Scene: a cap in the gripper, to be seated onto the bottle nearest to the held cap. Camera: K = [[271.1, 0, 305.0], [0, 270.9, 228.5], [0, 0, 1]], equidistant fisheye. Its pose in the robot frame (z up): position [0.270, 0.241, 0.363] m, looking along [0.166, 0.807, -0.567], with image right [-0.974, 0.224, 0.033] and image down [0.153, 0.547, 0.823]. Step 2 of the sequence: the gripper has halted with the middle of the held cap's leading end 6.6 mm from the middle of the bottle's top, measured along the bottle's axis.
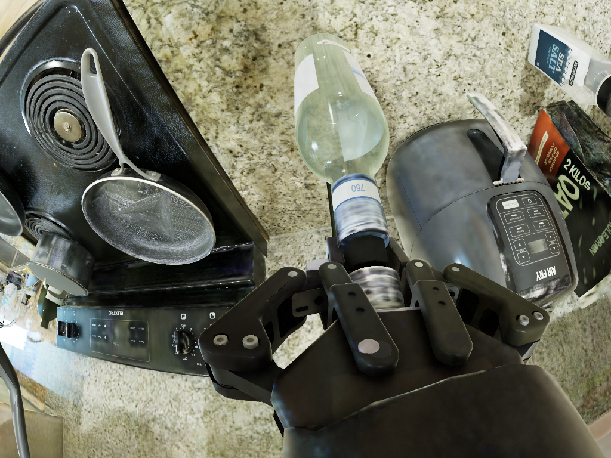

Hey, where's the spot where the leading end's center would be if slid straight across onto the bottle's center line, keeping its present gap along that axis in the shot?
(370, 282)
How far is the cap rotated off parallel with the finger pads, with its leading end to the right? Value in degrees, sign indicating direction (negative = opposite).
0.4
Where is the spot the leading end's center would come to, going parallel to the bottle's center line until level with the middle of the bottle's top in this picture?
(369, 269)
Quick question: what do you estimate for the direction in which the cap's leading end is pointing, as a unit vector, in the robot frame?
[-0.03, 0.10, -0.99]
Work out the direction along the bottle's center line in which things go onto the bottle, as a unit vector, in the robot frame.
[0.00, 0.00, -1.00]
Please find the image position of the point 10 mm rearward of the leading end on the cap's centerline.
(373, 298)
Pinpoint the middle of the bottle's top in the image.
(368, 270)
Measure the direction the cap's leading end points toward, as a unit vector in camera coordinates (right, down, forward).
[0.02, -0.77, 0.64]
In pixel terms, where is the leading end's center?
(371, 280)
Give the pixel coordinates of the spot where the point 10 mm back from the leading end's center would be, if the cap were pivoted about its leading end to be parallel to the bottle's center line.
(373, 299)
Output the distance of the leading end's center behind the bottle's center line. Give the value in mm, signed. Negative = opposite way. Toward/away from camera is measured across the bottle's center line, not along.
-1.7
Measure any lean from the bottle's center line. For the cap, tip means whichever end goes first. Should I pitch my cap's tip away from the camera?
No.
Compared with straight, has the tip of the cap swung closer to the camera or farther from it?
farther
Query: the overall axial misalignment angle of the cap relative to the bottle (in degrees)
6.2
